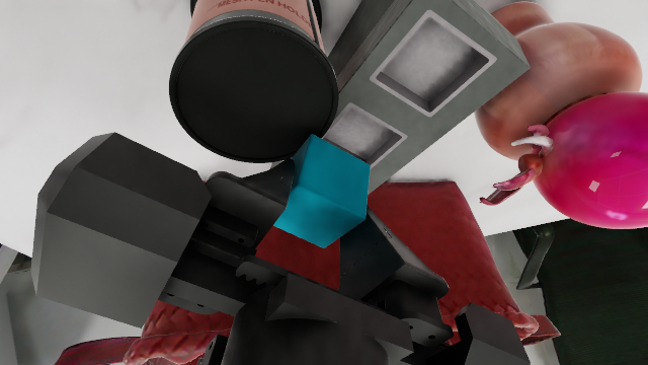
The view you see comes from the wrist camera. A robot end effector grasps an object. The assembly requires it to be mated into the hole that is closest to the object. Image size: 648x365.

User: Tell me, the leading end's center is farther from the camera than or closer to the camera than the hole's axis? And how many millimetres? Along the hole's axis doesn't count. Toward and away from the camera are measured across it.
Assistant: 5.4 mm closer

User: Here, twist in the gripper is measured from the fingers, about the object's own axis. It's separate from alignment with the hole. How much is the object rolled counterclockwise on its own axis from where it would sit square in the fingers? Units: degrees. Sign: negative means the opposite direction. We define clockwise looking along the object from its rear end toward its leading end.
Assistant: 0

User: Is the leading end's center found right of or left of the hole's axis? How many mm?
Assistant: 18.6 mm left

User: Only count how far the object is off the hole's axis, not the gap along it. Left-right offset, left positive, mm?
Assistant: 18.6 mm

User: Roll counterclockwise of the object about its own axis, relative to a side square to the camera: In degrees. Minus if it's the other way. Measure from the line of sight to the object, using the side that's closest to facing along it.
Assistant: -21

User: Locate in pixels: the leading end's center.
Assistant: (323, 168)

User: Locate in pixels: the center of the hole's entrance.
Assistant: (358, 141)

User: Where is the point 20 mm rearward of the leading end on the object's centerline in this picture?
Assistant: (317, 192)

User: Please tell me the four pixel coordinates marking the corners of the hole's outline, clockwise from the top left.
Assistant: (352, 104), (402, 137), (363, 171), (317, 144)

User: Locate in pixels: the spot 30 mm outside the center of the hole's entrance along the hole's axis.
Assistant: (353, 171)

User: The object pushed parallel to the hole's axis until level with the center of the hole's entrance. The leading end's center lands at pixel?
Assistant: (333, 130)
